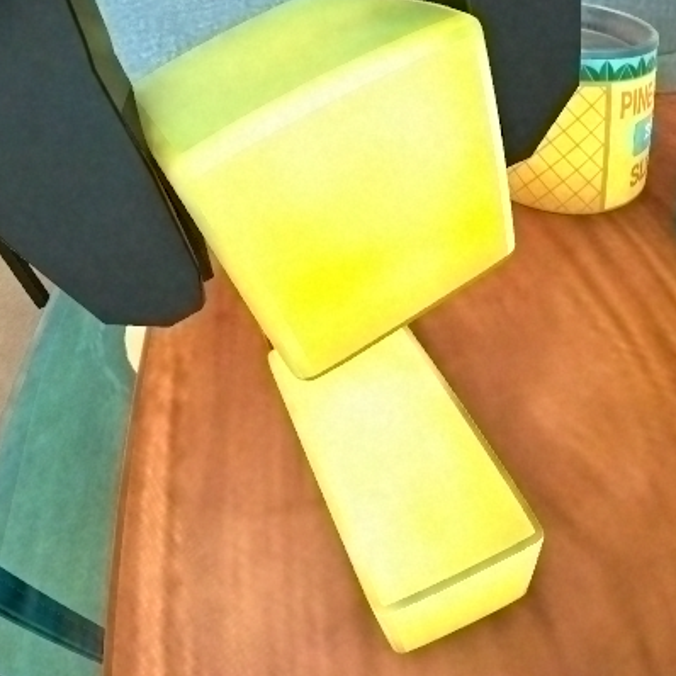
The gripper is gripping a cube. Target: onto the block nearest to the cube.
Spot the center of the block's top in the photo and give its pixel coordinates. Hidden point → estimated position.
[385, 428]

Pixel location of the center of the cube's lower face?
[356, 256]

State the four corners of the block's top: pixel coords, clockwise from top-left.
[262, 349], [388, 296], [551, 536], [376, 621]

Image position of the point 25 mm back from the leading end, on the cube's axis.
[283, 80]

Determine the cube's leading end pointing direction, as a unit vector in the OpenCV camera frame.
[0.34, 0.56, 0.75]

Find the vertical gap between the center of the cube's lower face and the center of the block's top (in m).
0.0365 m

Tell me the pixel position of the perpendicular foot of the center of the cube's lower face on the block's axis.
[345, 262]

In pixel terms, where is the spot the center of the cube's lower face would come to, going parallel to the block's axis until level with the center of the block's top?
[393, 423]

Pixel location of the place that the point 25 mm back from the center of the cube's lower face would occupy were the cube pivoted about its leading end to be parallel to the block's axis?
[308, 68]

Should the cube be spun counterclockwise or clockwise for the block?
Clockwise

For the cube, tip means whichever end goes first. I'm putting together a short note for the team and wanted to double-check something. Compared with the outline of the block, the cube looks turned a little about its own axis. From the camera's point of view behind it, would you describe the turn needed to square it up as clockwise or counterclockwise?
Clockwise

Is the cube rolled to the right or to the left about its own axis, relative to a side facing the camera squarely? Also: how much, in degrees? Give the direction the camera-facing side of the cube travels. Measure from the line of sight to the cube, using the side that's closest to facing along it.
Right, 16 deg

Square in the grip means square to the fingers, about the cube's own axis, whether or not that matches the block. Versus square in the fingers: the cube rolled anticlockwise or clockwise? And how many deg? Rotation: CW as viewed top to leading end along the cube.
Anticlockwise, 7 deg

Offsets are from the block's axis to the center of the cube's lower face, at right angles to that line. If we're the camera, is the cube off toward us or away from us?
away from us

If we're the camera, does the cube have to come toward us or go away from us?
toward us

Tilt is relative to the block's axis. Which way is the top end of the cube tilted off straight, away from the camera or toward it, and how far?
Toward the camera, 3 degrees

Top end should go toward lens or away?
away

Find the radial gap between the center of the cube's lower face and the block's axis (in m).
0.0016 m
